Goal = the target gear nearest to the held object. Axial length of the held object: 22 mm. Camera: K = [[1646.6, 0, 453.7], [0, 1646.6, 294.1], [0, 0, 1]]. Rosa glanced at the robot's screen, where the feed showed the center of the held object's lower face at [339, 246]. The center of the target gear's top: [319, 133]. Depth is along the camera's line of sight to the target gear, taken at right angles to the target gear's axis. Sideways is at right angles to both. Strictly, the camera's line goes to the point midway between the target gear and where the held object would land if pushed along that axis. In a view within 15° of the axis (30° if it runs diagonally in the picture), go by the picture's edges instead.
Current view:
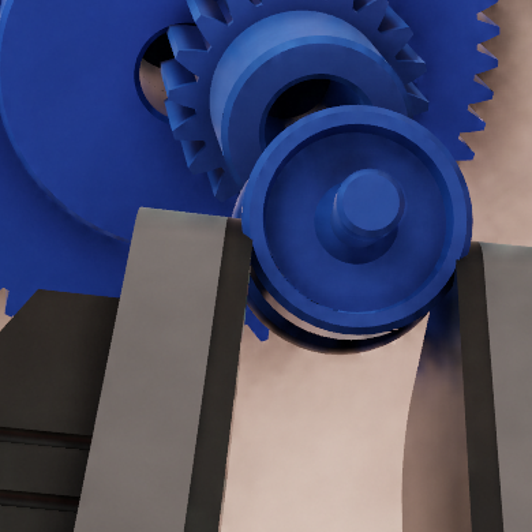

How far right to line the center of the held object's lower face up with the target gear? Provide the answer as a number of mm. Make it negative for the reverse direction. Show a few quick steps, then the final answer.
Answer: Leading end at [339, 246], target gear at [319, 133]
Gap along the axis ≈ 22.4 mm
Pushed straight on, it lands at [292, 151]
Its miss has a component of 33.0 px left
Scale that way ≈ 12.82 px/mm
Offset = 33.0 / 12.82 = 2.6 mm
=> 2.6

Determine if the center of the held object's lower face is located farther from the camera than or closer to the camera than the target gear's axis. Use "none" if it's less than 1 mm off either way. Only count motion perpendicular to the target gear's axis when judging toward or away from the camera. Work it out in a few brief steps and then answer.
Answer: Leading end at [339, 246], target gear at [319, 133]
Gap along the axis ≈ 22.4 mm
Pushed straight on, it lands at [292, 151]
Its miss has a component of 3.8 px farther from the camera
Scale that way ≈ 12.29 px/mm
Offset = 3.8 / 12.29 = 0.3 mm
=> none

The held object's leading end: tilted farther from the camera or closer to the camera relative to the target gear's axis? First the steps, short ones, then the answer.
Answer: Leading end at [339, 246]
20 mm back along its center line: [367, 207]
If it were straight, that would be at [398, 365]
The difference has a component of 140.2 px closer to the camera
At about 16.93 px/mm, that's 140.2 / 16.93 = 8.3 mm
Its tail end leans asin(8.3 / 20) = 25° that way, so its leading end points farther from the camera
=> farther
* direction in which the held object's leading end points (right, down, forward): [-0.15, 0.07, 0.99]
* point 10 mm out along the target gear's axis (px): [340, 169]
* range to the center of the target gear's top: 13.0 cm
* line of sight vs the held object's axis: 7°
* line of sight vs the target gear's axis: 18°
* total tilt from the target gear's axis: 26°
